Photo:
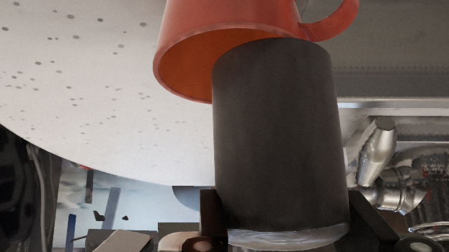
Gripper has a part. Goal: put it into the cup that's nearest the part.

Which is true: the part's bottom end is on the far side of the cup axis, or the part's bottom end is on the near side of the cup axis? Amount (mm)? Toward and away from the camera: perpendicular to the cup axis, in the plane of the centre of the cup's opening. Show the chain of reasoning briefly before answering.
Leading end at (270, 68), cup at (231, 71)
Gap along the axis ≈ 0.5 mm
Pushed straight in, it lands at (270, 67)
Its miss has a component of 0.7 px to the near side
Scale that way ≈ 1.36 px/mm
Offset = 0.7 / 1.36 = 0.5 mm
Answer: Near side, 0.5 mm

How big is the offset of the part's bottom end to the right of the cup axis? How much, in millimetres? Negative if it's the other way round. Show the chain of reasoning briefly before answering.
Leading end at (270, 68), cup at (231, 71)
Gap along the axis ≈ 0.5 mm
Pushed straight in, it lands at (270, 67)
Its miss has a component of 38.8 px right
Scale that way ≈ 2.75 px/mm
Offset = 38.8 / 2.75 = 14.1 mm
Answer: 14.1

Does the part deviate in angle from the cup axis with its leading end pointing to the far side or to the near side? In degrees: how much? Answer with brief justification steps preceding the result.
If it were straight, the part would be seen about 60° from end-on
It's seen about 61° from end-on
Its back end leans 61 - 60 = 1° to the far side, so its leading end points to the near side
Answer: Near side, 1°

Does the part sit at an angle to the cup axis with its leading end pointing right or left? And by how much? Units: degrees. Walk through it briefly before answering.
Leading end at (270, 68)
50 mm back along its center line: (281, 203)
If it were straight, that would be at (280, 203)
The difference has a component of 1.6 px right
At about 3.12 px/mm, that's 1.6 / 3.12 = 0.5 mm
Its back end leans asin(0.5 / 50) = 1° that way, so its leading end points left
Answer: Left, 1°
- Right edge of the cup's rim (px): (306, 65)
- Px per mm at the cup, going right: 2.7
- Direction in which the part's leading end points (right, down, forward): [-0.01, -0.93, 0.38]
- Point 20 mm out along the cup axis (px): (233, 120)
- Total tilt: 1°
